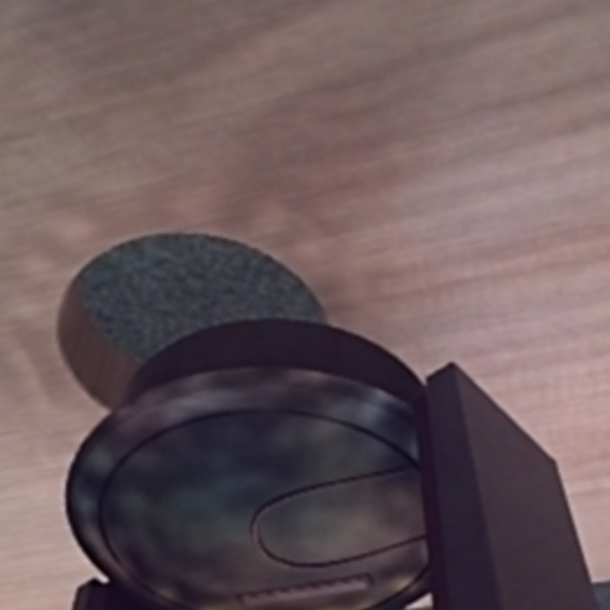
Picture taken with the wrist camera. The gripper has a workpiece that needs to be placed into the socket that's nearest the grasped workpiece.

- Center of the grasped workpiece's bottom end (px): (278, 443)
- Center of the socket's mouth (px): (195, 348)
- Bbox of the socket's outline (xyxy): [59, 234, 331, 441]
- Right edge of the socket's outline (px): (331, 365)
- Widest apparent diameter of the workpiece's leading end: 327 px
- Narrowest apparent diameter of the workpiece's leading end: 225 px
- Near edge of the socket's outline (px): (204, 234)
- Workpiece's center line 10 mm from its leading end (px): (275, 502)
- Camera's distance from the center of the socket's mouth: 15.3 cm
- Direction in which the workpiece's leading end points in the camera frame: [0.01, -0.70, 0.71]
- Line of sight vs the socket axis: 42.0°

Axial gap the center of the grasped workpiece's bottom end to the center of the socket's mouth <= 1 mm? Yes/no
No
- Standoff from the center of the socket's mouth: 32 mm
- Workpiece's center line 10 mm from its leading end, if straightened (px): (274, 503)
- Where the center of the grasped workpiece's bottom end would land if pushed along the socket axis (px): (287, 293)

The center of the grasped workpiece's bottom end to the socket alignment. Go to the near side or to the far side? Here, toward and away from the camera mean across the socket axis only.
Far side

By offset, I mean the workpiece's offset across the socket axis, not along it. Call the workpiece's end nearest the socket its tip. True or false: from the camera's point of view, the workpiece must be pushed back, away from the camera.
True

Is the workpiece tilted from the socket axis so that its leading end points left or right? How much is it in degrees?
0.4° left
